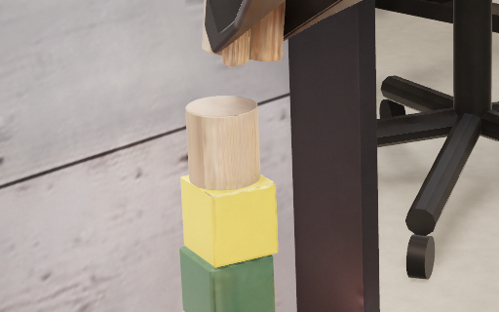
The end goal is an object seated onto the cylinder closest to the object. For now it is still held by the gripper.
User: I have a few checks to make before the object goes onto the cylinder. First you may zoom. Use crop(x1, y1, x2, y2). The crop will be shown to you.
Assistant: crop(150, 0, 340, 190)
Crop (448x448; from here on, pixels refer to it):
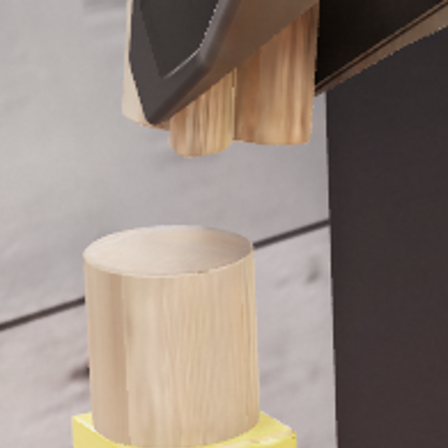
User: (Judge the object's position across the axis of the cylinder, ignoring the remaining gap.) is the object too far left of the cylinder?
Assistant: no
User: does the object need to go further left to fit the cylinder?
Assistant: yes
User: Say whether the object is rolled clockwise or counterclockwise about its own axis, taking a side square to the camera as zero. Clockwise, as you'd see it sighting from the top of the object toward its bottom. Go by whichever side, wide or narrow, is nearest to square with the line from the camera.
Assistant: counterclockwise
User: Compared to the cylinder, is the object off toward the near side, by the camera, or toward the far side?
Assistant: Toward the far side, 3.6 mm.
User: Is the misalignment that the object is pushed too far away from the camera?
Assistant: Yes
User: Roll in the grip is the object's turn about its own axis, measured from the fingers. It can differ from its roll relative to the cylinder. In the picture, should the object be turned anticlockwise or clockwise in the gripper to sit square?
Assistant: anticlockwise
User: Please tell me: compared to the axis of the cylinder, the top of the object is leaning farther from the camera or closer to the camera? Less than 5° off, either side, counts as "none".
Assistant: none
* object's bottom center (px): (215, 129)
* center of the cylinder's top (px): (168, 249)
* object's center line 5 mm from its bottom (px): (217, 100)
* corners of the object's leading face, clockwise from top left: (115, 115), (246, 99), (316, 143), (183, 159)
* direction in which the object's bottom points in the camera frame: [-0.05, 0.93, 0.37]
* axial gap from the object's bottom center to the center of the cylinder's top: 19.3 mm
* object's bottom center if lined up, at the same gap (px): (163, 137)
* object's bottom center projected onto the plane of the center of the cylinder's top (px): (220, 241)
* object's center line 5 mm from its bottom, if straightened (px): (214, 99)
